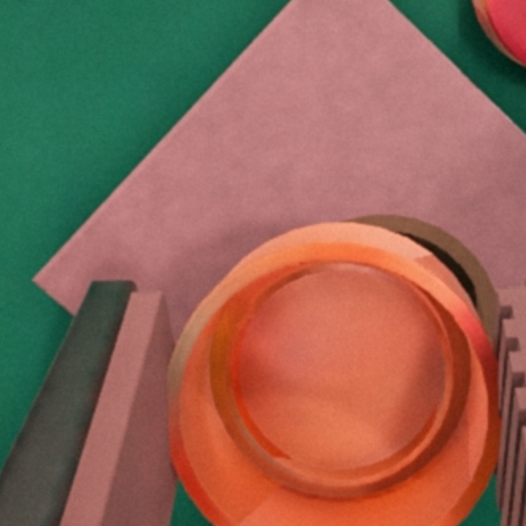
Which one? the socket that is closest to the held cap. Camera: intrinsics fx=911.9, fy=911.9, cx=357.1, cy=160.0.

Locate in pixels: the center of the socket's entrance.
(380, 330)

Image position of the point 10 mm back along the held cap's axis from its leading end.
(338, 393)

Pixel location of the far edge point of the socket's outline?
(380, 425)

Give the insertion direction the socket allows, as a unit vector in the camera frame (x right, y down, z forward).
[0.00, -0.21, 0.98]

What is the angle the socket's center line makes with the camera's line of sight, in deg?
23 deg

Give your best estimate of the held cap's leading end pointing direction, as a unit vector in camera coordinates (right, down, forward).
[0.00, -0.06, 1.00]

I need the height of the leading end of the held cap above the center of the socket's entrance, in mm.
46 mm

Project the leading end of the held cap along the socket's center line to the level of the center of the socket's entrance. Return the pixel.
(346, 242)

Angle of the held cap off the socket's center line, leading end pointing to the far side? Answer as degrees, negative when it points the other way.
9

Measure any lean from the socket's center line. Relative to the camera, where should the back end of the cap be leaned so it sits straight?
Away from the camera

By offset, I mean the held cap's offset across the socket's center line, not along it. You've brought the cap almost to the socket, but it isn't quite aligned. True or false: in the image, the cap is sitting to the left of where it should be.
True

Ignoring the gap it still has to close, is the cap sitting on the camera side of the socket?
Yes

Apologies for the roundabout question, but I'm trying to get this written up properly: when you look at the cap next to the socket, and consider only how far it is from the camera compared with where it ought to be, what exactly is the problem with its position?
It's too close to the camera
